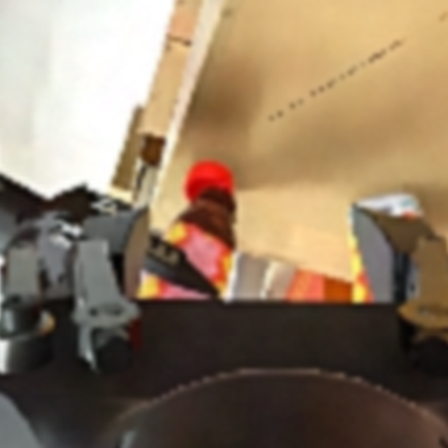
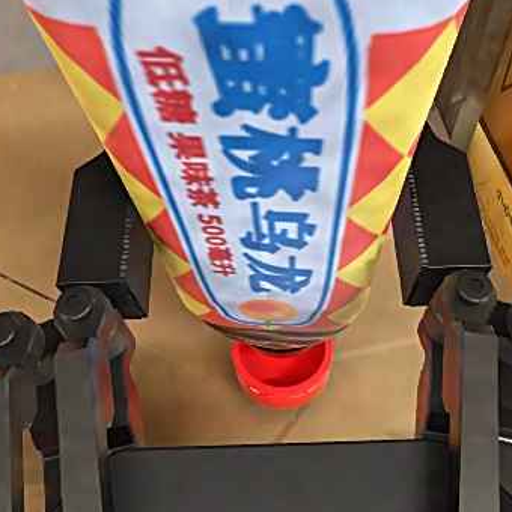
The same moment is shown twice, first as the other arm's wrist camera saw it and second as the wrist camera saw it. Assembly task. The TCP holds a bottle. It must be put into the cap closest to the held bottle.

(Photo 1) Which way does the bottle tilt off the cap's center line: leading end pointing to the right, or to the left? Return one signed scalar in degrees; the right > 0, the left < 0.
10
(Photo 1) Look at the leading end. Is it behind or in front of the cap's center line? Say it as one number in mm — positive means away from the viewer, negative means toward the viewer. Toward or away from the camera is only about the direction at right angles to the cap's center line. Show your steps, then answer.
Photo 1: leading end at [216, 203], cap at [207, 192]
Photo 2: leading end at [281, 315], cap at [282, 346]
Let g be the gap along the axis, d the offset away from photo 1's camera, and s the offset to the right in photo 1
s ≈ 8.3 mm
In photo 1 it looks 7.5 mm out along the axis: 0.69 g + 0.72 d - 0.01 s = 7.5
In photo 2 it looks 0.3 mm across the axis (right is positive): 0.97 d - 0.23 s = 0.3
Solving: g = 8.6 mm, d = 2.3 mm
So: 2.3
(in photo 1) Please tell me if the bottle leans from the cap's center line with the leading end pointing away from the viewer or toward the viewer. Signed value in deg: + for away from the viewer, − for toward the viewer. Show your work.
If it were straight, the bottle would be seen about 44° from end-on
It's seen about 42° from end-on
Its rear end leans 44 - 42 = 2° toward the viewer, so its leading end points away from the viewer
So: 2
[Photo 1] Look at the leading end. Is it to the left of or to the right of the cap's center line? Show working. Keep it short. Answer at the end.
Leading end at [216, 203], cap at [207, 192]
Gap along the axis ≈ 8.5 mm
Pushed straight in, it lands at [217, 196]
Its miss has a component of 10.3 px to the right
Scale that way ≈ 1.24 px/mm
Offset = 10.3 / 1.24 = 8.3 mm
So: Right
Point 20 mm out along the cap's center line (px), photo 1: [204, 210]
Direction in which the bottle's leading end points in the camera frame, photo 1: [0.27, -0.45, 0.85]
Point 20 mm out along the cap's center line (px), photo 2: [281, 320]
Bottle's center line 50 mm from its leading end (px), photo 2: [278, 261]
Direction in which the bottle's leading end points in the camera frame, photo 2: [0.03, 0.47, 0.88]
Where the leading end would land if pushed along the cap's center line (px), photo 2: [282, 326]
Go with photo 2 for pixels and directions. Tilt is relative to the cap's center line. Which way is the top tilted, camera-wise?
Toward the camera.
